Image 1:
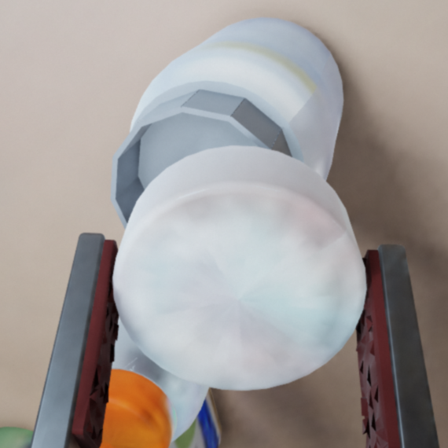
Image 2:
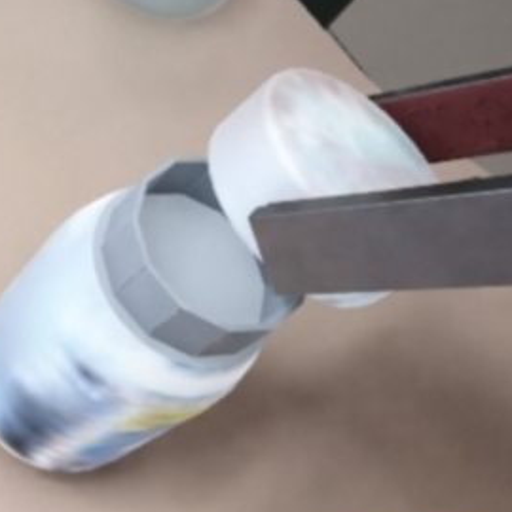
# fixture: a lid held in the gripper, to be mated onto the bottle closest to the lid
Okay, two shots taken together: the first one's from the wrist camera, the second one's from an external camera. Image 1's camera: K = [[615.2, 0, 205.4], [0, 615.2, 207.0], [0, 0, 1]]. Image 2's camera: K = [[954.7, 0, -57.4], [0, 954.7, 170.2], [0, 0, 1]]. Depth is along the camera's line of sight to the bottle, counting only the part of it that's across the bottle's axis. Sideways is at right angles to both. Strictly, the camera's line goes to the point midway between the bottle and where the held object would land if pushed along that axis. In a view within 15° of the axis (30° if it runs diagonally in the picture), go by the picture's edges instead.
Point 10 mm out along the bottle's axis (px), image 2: [246, 220]
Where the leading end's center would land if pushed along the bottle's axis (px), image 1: [247, 228]
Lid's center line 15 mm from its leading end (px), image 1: [238, 285]
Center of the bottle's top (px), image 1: [195, 197]
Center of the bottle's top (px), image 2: [222, 240]
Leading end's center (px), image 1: [238, 247]
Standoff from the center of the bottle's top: 10 mm
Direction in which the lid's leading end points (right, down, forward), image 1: [0.05, -0.47, 0.88]
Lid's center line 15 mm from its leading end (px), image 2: [345, 171]

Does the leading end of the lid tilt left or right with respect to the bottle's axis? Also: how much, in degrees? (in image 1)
Left, 12.1 deg

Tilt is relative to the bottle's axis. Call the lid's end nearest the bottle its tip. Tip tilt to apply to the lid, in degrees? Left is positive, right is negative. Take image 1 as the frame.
-12.1°
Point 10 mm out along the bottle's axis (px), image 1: [183, 214]
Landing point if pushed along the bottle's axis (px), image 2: [271, 228]
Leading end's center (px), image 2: [296, 208]
